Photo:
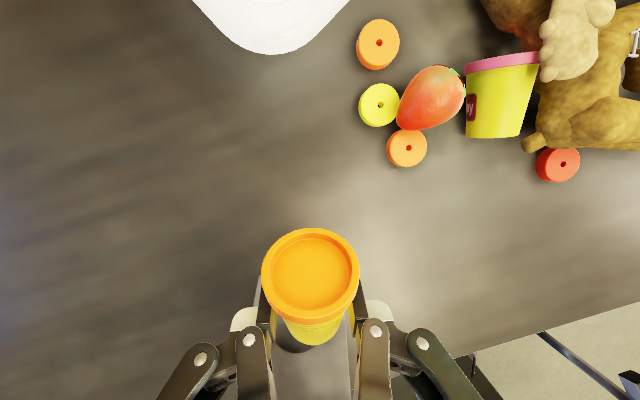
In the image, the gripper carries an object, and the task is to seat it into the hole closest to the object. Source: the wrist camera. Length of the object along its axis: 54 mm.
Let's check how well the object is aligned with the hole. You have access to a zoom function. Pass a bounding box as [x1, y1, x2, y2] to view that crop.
[250, 220, 430, 400]
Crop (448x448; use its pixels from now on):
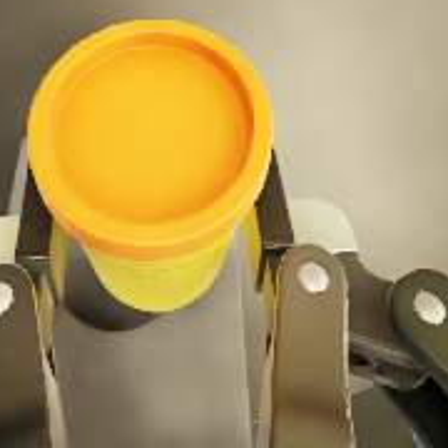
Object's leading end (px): x=158, y=230
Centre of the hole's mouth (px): x=119, y=243
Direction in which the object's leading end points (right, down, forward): [0.01, 0.76, 0.65]
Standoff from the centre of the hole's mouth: 18.8 mm
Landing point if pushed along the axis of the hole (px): x=159, y=253

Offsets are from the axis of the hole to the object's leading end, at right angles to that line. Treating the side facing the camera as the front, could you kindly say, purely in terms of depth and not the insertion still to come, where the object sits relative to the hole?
In front of it

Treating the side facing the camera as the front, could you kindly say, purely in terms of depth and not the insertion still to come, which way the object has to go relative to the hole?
Toward the back

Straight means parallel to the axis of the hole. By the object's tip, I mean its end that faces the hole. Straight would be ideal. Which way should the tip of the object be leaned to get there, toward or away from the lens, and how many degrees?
Away from the lens, 5°

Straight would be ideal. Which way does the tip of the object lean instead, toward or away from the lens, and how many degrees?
Toward the lens, 5°

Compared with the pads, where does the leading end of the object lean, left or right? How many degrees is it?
0°
